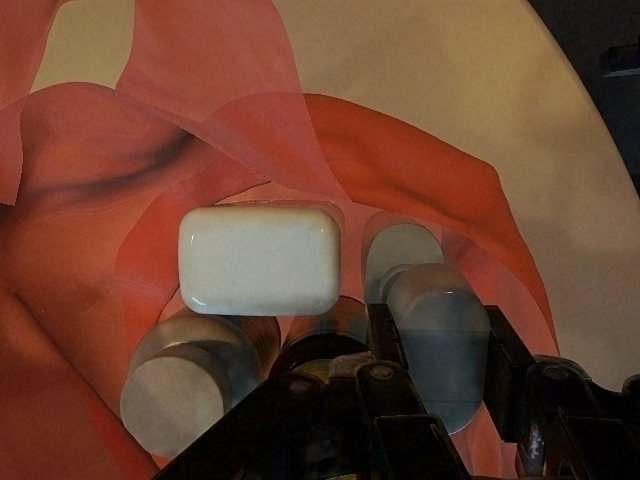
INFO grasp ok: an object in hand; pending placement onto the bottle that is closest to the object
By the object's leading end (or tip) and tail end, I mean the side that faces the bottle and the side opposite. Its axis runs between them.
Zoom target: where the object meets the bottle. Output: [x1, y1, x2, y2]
[270, 220, 530, 480]
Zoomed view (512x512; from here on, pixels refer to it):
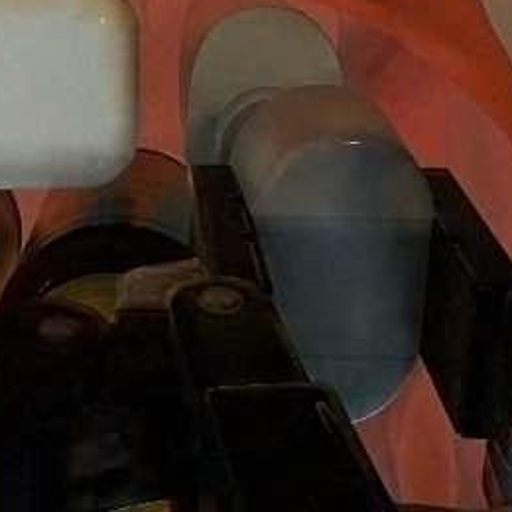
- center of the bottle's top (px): (275, 154)

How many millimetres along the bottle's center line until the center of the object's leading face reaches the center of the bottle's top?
Hard to tell when looking along the axis: about 3 to 22 mm. A look from the side would settle it.
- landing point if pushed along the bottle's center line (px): (305, 211)
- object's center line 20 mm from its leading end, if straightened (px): (328, 260)

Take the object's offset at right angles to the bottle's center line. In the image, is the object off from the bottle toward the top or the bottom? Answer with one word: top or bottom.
bottom

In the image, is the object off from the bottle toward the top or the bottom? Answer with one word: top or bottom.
bottom

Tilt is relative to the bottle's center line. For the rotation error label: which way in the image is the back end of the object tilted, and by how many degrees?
Right, 3°

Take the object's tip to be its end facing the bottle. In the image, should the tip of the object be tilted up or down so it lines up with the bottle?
down

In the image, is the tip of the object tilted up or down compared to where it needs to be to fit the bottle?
up
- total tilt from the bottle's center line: 12°
